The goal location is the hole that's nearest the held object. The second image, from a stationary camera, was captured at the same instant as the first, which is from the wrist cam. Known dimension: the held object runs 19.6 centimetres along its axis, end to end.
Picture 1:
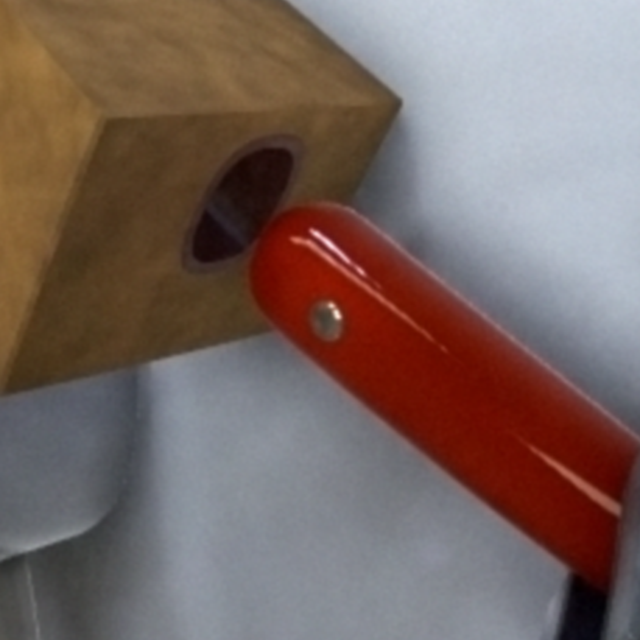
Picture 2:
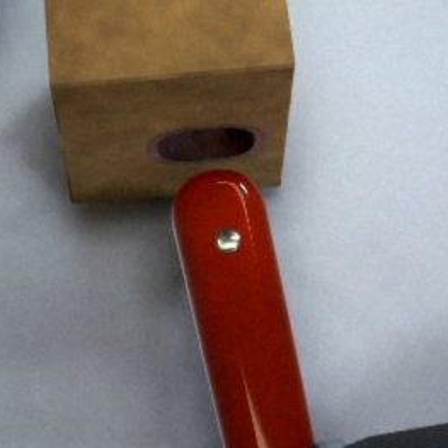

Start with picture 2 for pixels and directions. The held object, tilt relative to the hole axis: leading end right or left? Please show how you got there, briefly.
Leading end at (209, 174)
30 mm back along its center line: (242, 320)
If it were straight, that would be at (226, 323)
The difference has a component of 16.2 px right
At about 5.49 px/mm, that's 16.2 / 5.49 = 3.0 mm
Its tail end leans asin(3.0 / 30) = 6° that way, so its leading end points left
Answer: Left
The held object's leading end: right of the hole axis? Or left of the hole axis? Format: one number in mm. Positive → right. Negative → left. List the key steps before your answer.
Leading end at (209, 174), hole at (206, 144)
Gap along the axis ≈ 6.1 mm
Pushed straight in, it lands at (206, 145)
Its miss has a component of 0.5 px right
Scale that way ≈ 5.2 px/mm
Offset = 0.5 / 5.2 = 0.1 mm
Answer: 0.1
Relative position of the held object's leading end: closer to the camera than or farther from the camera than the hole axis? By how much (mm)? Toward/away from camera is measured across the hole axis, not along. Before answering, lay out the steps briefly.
Picture 2: leading end at (209, 174), hole at (206, 144)
Picture 1: leading end at (272, 235), hole at (242, 206)
Let g be the gap along the axis, d the offset away from picture 2's camera, and s the offset to the right in picture 2
s ≈ 0.1 mm
In picture 2 it looks 5.6 mm out along the axis: 0.91 g + 0.42 d = 5.6
In picture 1 it looks 0.2 mm across the axis (right is positive): 0.61 d + 0.79 s = 0.2
Solving: g = 6.1 mm, d = 0.2 mm
Answer: Farther, 0.2 mm
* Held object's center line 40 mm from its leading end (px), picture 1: (507, 427)
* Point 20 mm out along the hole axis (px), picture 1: (342, 306)
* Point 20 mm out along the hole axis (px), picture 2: (216, 241)
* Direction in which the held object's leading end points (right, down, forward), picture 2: [-0.17, -0.88, 0.45]
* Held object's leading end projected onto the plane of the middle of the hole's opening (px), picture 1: (243, 205)
